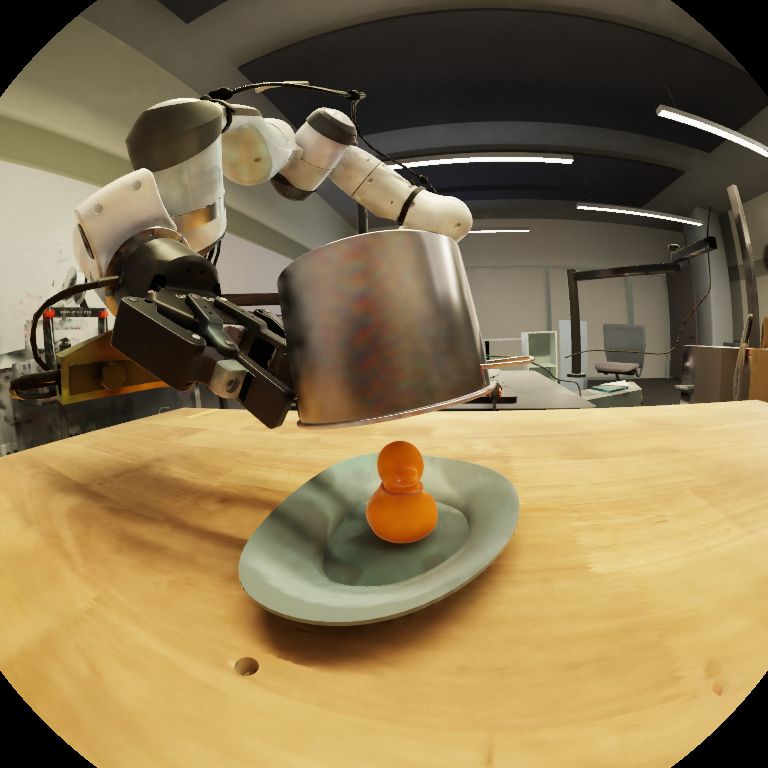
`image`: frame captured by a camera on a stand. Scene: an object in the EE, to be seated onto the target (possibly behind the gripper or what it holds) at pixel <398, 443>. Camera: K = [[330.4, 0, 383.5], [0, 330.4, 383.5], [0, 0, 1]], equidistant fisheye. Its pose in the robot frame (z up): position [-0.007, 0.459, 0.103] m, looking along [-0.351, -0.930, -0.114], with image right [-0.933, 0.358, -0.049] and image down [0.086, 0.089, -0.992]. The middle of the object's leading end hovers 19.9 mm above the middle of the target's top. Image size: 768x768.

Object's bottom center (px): (396, 404)
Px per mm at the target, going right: 2.0
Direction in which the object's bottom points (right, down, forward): [0.20, 0.98, 0.04]
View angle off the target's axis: 73 deg
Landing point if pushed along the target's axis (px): (397, 444)
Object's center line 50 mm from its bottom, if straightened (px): (391, 300)
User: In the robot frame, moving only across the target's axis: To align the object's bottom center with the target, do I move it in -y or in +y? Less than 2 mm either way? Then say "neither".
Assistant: neither
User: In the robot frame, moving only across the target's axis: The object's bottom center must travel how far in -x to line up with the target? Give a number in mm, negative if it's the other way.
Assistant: 0.5
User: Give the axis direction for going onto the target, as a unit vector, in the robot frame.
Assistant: [0.00, 0.00, -1.00]
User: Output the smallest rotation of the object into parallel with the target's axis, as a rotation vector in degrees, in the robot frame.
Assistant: [-7, -7, 0]
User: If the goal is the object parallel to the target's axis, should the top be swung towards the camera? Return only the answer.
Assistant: Yes
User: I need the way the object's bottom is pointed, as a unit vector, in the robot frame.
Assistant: [-0.12, 0.12, -0.99]
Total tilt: 10 deg
